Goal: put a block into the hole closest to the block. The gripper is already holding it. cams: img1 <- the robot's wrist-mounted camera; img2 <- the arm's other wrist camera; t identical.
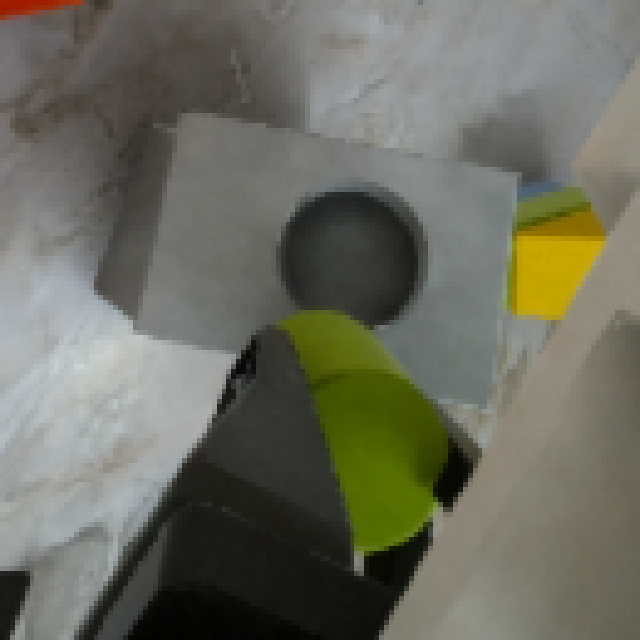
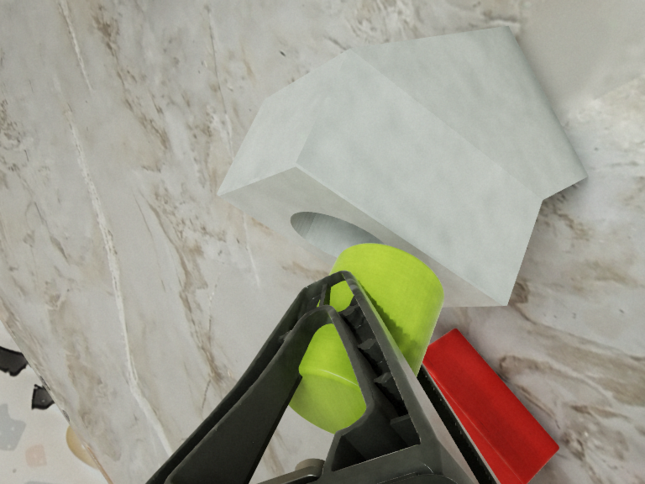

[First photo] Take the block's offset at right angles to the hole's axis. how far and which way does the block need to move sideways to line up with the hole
8.7 mm right
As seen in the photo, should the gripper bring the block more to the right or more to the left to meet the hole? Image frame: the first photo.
It should bring it more to the right.
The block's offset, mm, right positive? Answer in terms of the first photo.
-8.7 mm
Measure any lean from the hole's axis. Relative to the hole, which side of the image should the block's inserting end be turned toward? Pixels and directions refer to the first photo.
Right
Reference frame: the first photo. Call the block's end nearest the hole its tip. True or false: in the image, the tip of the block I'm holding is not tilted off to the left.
False
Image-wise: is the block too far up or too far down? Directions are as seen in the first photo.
Too far down
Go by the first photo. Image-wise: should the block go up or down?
Up
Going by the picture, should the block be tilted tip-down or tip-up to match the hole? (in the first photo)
tip-down
